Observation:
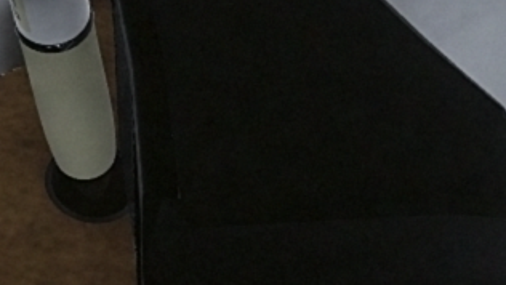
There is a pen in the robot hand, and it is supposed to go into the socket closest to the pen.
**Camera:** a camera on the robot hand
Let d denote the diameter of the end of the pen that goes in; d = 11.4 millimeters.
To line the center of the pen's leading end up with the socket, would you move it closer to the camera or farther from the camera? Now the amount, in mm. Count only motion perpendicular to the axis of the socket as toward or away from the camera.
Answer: farther, 2.8 mm
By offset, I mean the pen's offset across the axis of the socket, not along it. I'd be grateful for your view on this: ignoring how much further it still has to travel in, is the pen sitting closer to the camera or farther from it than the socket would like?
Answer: closer
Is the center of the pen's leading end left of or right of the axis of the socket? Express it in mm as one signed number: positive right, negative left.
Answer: 0.4
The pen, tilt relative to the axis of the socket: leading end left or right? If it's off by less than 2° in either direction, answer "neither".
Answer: right
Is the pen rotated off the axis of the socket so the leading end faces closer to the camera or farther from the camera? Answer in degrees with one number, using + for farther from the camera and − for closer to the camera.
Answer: 10.7
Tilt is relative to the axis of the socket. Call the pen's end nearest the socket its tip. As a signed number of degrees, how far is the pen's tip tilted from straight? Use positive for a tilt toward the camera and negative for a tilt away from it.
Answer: -10.7°
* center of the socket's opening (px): (93, 181)
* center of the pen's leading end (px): (94, 190)
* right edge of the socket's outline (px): (135, 186)
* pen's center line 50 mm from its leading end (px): (57, 34)
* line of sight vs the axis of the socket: 36.8°
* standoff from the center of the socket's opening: 1.1 mm
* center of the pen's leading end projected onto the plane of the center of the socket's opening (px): (94, 194)
